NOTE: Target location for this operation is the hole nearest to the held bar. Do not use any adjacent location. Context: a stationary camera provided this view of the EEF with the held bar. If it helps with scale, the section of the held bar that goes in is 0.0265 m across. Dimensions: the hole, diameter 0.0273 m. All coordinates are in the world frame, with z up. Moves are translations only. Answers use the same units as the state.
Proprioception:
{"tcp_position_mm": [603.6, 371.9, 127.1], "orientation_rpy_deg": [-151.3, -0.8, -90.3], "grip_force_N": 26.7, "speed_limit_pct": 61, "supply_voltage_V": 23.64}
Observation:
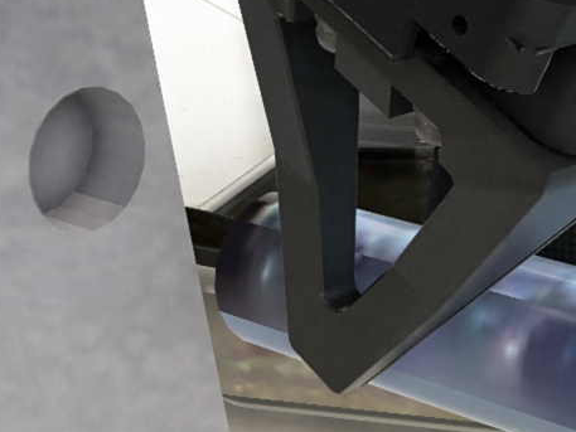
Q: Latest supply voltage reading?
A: 23.64 V
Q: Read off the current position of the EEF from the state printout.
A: [603.6, 371.9, 127.1]
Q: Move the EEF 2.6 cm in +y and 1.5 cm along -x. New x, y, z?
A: [588.6, 397.9, 127.1]
